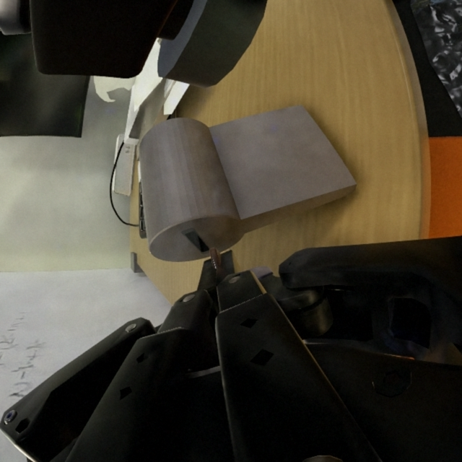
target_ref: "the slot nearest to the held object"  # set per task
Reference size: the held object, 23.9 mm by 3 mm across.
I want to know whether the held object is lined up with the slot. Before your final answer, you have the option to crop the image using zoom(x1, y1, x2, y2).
zoom(170, 190, 270, 290)
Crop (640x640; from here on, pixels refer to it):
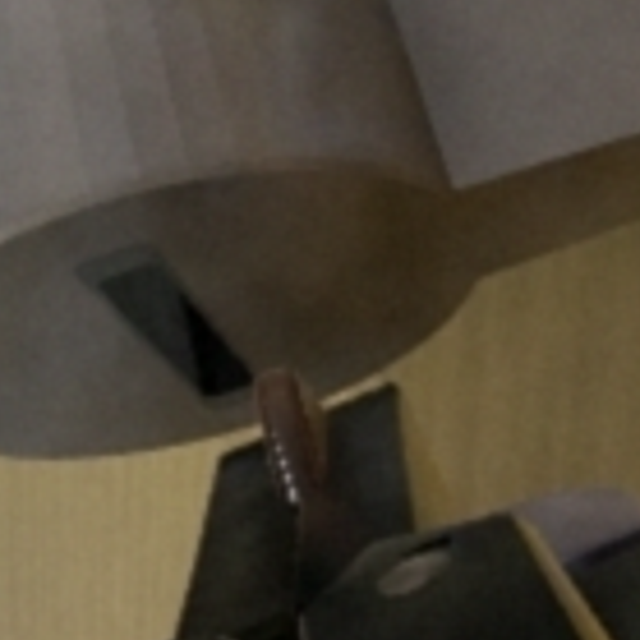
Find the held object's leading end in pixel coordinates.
(303, 409)
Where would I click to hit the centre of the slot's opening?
(184, 337)
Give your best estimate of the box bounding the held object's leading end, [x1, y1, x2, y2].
[249, 357, 348, 452]
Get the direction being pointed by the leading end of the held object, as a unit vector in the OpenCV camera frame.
[-0.28, -0.87, 0.42]
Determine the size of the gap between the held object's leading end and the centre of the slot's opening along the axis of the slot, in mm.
6.4
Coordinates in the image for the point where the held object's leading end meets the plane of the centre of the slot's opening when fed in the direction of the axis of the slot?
(281, 329)
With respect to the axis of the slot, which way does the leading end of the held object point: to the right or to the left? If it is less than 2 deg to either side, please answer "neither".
neither
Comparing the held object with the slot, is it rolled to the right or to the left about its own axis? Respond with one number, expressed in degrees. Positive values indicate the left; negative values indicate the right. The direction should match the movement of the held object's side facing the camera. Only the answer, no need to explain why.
-0.2
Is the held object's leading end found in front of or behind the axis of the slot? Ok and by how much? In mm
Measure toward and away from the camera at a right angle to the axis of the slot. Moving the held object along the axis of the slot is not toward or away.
2.9 mm behind
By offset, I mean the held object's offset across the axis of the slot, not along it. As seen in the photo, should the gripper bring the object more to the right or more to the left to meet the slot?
It should bring it more to the left.
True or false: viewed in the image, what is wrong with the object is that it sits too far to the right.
True
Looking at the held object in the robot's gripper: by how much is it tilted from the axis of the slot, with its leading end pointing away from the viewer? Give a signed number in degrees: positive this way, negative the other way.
0.6
